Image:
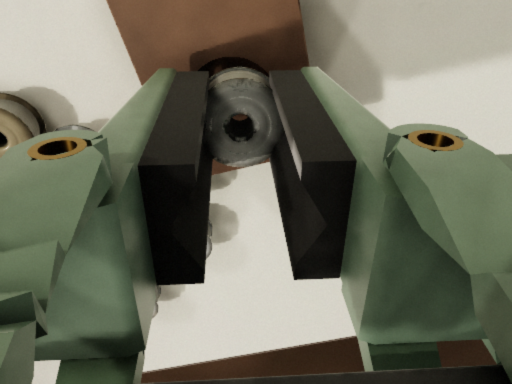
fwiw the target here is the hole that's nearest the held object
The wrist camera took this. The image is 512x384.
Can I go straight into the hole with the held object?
Not yet. Tilt the held object's rear end 5° farther from the camera, pivoting on its leading end. Shift the held object 2 mm left. Then push it straight in.

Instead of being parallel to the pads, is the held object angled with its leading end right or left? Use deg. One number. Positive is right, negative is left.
0

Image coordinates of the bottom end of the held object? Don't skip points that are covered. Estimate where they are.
(239, 109)

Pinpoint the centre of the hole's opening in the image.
(231, 102)

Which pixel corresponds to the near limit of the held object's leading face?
(236, 66)

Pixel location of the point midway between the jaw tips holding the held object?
(240, 116)

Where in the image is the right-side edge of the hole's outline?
(277, 99)

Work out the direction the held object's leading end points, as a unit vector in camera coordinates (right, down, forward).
[-0.06, -0.51, 0.86]

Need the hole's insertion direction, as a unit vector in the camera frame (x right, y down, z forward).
[-0.07, -0.58, 0.81]

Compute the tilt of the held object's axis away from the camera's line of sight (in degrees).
19

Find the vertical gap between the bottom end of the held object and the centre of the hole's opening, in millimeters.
6

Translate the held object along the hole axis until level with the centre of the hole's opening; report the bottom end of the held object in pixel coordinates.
(238, 99)

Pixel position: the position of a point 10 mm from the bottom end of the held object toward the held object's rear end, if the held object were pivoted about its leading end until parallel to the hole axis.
(241, 126)
